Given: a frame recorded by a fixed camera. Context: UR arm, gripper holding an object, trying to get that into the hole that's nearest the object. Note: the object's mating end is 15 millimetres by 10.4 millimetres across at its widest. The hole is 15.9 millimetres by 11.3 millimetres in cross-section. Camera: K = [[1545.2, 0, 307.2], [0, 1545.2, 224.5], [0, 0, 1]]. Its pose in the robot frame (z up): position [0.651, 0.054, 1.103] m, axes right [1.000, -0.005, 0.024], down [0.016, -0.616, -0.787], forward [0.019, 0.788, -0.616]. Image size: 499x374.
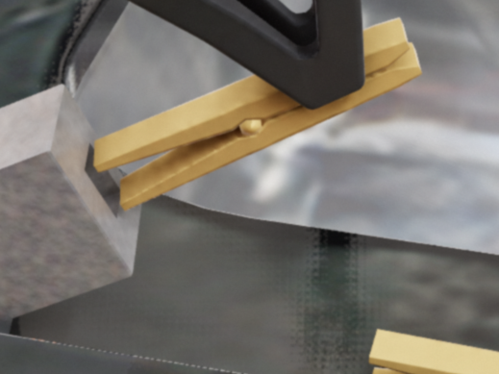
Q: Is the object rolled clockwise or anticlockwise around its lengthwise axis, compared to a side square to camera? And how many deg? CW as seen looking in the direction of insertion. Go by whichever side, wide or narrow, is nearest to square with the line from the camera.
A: 32° anticlockwise

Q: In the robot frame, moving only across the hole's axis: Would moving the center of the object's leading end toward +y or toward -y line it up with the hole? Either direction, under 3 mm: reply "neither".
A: neither

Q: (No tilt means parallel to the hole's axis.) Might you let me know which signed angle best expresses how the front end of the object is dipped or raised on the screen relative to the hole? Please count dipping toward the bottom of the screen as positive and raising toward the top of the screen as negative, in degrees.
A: +3°

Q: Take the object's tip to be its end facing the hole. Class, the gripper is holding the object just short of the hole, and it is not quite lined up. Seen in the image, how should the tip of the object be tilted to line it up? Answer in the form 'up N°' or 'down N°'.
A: up 3°

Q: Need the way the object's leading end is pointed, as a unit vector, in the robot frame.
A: [-0.90, -0.08, -0.44]

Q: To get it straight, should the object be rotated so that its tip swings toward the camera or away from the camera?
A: Away from the camera

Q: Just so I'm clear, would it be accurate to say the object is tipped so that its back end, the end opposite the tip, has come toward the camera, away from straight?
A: No

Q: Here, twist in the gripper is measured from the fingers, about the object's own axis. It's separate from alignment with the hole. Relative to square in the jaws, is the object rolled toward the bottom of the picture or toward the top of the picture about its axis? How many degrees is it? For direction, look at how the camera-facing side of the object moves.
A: 2° down

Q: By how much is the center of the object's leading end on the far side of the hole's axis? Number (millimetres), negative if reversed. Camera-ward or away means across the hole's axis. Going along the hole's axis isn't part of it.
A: 0.3

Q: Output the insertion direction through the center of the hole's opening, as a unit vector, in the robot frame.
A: [-0.90, 0.00, -0.43]

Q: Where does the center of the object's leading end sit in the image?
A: (109,175)

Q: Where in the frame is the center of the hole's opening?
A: (103,180)

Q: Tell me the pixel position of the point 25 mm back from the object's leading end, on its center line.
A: (203,135)

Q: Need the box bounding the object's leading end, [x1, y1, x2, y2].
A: [93, 140, 124, 211]

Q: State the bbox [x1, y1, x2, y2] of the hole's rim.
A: [84, 142, 121, 219]

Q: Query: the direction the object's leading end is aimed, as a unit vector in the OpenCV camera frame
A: [-0.91, 0.38, 0.19]

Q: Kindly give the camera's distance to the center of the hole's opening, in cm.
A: 37.3 cm

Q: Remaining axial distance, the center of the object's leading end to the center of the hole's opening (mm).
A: 1.8 mm

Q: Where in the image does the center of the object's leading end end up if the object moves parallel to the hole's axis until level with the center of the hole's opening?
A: (102,178)

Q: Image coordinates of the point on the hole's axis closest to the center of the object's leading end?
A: (110,178)
